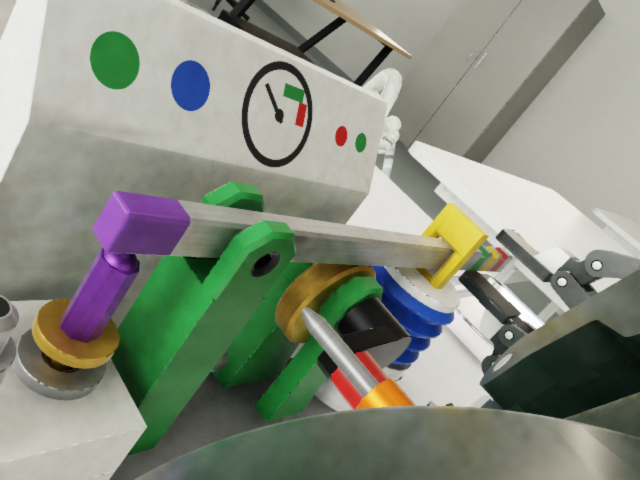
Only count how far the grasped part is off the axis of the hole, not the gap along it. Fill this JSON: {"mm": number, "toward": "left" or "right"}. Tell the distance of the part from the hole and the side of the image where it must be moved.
{"mm": 0.9, "toward": "left"}
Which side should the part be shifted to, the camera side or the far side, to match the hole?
The camera side, 8.1 mm.
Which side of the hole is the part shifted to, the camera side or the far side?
The far side, 8.1 mm.
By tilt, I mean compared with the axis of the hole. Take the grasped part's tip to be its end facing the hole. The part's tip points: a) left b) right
a
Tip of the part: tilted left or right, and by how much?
Left by 2°
